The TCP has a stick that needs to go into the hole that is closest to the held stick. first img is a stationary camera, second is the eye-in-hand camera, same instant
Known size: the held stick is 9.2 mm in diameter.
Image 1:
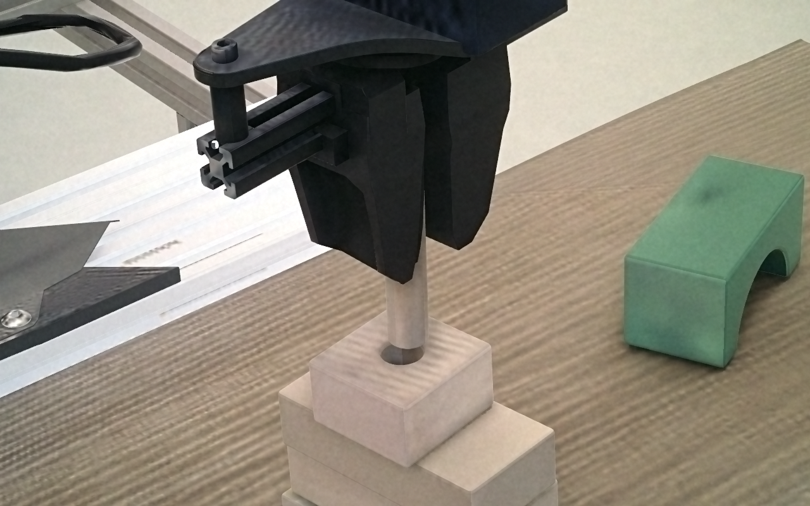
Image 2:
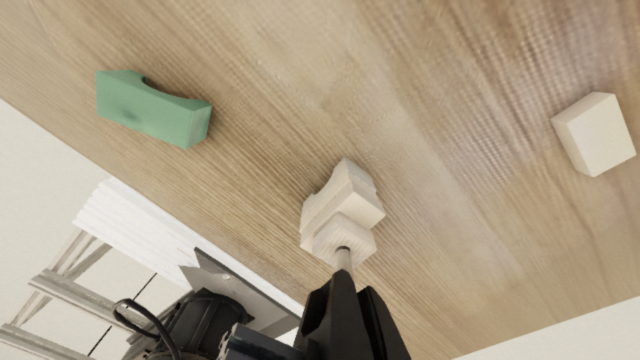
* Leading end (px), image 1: [408, 337]
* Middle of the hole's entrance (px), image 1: [402, 351]
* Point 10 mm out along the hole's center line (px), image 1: [399, 314]
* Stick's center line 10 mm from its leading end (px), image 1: [406, 300]
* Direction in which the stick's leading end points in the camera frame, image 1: [0.03, 0.83, 0.55]
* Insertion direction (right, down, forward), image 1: [0.05, 0.84, 0.54]
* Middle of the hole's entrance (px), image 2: [343, 251]
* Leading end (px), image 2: [343, 254]
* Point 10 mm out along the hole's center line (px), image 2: [344, 264]
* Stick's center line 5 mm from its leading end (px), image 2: [343, 260]
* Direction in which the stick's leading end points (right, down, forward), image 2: [0.02, -0.45, 0.89]
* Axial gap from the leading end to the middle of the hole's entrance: 3 mm
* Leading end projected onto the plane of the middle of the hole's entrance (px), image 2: [342, 250]
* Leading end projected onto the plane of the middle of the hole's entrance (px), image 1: [409, 350]
